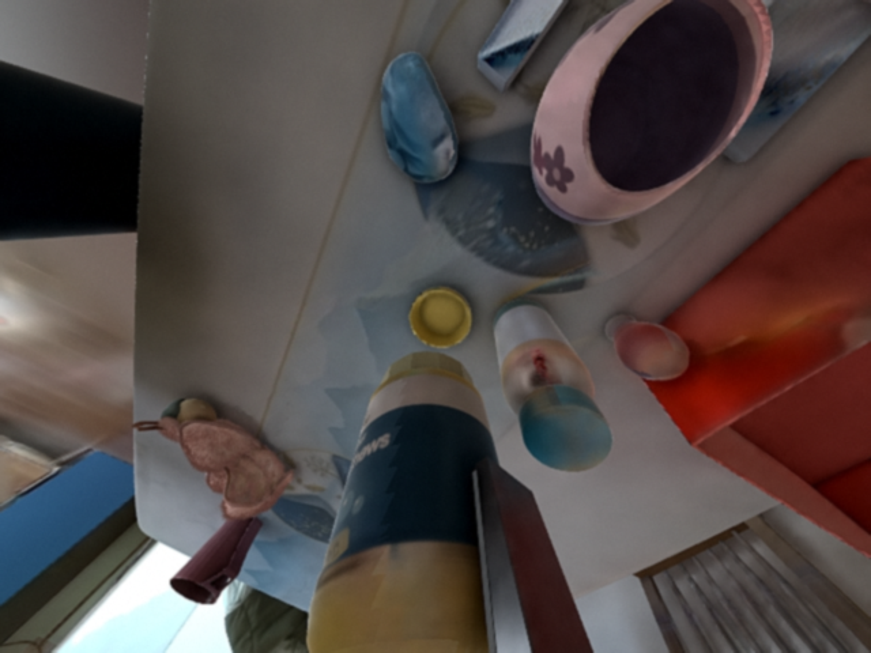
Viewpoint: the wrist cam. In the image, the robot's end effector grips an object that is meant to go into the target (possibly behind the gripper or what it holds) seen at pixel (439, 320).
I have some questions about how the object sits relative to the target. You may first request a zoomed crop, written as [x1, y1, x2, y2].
[130, 143, 640, 653]
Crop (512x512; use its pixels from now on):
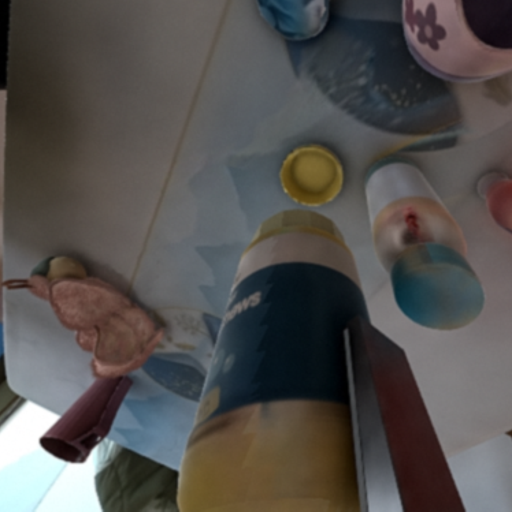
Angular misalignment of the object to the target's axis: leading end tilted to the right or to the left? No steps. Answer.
Left
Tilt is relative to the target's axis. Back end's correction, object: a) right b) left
b
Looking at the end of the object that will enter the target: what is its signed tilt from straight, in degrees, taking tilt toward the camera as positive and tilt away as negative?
2.1°
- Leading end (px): (298, 245)
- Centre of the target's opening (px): (310, 177)
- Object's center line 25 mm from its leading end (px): (297, 278)
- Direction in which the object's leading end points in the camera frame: [-0.02, -0.47, 0.88]
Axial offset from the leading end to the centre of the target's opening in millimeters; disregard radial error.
Unclear from this far: roughly 102 to 128 mm. A closer look would help.
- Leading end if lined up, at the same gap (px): (289, 244)
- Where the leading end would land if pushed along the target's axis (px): (316, 178)
